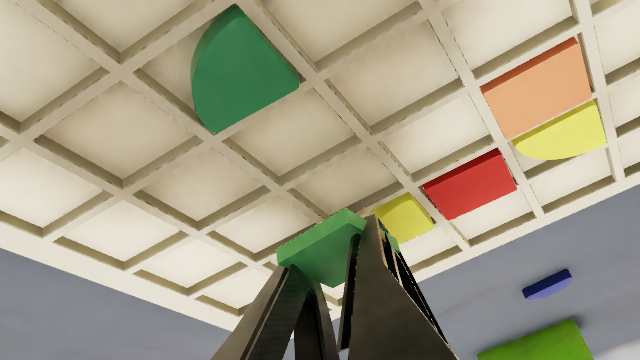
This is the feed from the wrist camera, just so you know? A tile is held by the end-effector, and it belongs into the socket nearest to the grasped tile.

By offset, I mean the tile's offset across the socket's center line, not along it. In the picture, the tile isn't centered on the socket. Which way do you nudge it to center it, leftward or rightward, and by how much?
Rightward, 7.4 mm

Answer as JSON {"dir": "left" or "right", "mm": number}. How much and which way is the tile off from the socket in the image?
{"dir": "left", "mm": 7.4}

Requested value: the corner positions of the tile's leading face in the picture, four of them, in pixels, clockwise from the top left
[274, 249], [345, 206], [397, 238], [330, 274]

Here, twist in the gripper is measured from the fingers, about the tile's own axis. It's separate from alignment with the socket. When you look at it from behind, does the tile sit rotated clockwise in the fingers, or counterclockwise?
counterclockwise

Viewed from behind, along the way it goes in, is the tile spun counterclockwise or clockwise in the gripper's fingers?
counterclockwise

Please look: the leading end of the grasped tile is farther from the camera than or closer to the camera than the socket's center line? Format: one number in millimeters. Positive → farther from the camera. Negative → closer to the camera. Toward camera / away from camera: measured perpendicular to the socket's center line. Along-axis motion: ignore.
1.4

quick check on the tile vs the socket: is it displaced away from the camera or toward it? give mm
away from the camera, 1.4 mm

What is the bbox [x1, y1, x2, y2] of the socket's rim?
[286, 147, 404, 224]

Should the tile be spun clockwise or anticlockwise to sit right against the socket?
clockwise

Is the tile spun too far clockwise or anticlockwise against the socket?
anticlockwise

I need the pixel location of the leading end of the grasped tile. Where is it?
[337, 243]

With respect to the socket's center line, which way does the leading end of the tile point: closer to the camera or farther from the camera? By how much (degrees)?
2° farther

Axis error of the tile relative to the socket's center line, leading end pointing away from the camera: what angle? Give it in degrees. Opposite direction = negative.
2

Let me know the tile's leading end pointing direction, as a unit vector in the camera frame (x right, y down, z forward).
[-0.16, -0.78, 0.61]

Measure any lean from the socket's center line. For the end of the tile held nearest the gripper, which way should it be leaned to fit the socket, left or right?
right

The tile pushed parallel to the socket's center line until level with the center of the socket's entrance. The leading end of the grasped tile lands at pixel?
[324, 198]
